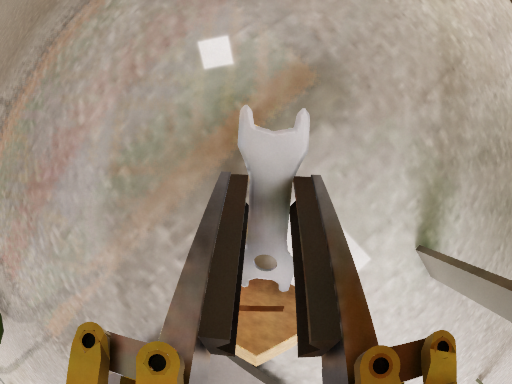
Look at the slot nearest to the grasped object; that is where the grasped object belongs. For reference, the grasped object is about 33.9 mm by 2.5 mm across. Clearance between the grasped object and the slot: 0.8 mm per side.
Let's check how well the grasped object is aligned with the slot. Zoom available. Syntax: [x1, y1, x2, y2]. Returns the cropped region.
[110, 80, 380, 350]
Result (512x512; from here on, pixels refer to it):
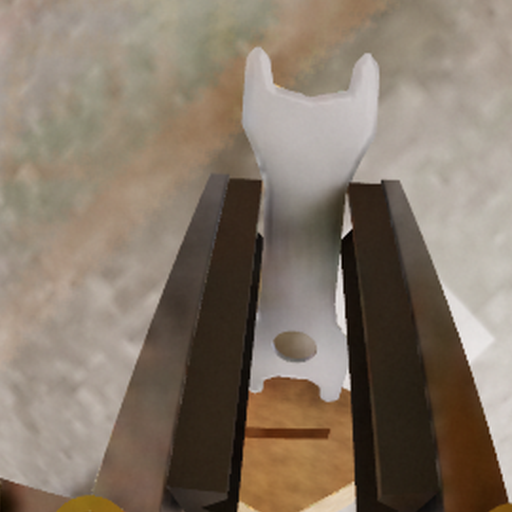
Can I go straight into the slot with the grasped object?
Not yet. Tilt the grasped object's tail end 8.4° toward the viewer, pivoting on its leading end. Turn it 7.4° anticlockwise, as seen from its tail end. Move the grasped object 3.1 mm to the left and 10.4 mm toward the viewer. Then guide it straight in.
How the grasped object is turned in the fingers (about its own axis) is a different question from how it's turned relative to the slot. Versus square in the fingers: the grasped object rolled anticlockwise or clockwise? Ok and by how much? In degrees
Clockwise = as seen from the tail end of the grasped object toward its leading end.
Clockwise, 6.2°
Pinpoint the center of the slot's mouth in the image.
(280, 433)
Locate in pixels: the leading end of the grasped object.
(291, 396)
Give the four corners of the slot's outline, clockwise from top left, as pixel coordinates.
(226, 426), (331, 428), (332, 439), (225, 436)
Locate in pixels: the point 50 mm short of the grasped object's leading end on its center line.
(299, 274)
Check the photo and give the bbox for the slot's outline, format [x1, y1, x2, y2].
[225, 426, 332, 439]
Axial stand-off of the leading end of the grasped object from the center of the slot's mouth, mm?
7.8 mm
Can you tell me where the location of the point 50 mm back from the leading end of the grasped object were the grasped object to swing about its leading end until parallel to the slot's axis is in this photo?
(296, 293)
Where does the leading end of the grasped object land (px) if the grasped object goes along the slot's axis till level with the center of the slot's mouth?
(290, 407)
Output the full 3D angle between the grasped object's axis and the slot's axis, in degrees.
8.4°
